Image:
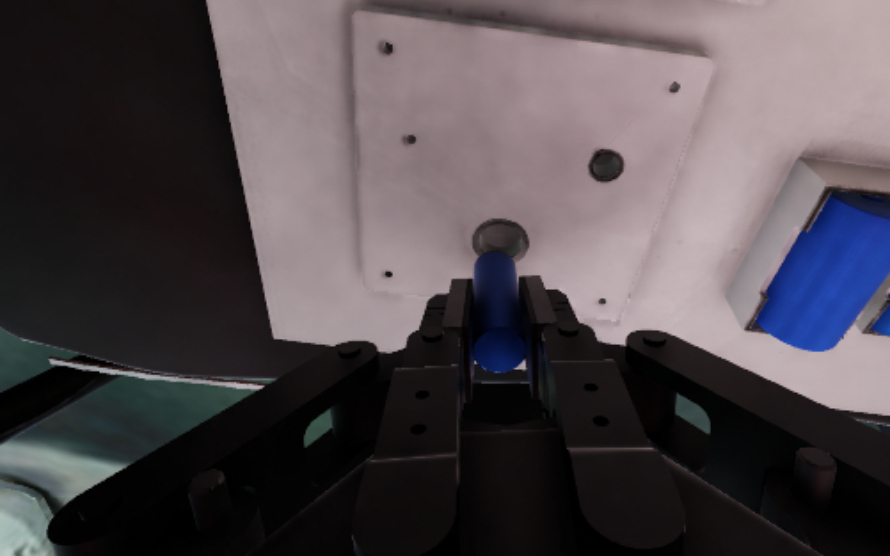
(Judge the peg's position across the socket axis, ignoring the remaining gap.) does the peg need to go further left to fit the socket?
no

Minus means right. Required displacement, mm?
-1.5 mm

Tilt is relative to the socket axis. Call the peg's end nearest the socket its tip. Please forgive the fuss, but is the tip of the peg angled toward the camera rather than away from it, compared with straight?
No

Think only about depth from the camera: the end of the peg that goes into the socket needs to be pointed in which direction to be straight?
Toward the camera

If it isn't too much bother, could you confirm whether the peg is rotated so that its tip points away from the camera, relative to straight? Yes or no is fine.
Yes

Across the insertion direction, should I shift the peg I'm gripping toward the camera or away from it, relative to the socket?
I should shift it toward the camera.

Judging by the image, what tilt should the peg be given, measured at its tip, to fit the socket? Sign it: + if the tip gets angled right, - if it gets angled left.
4°

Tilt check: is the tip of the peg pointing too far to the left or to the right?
left
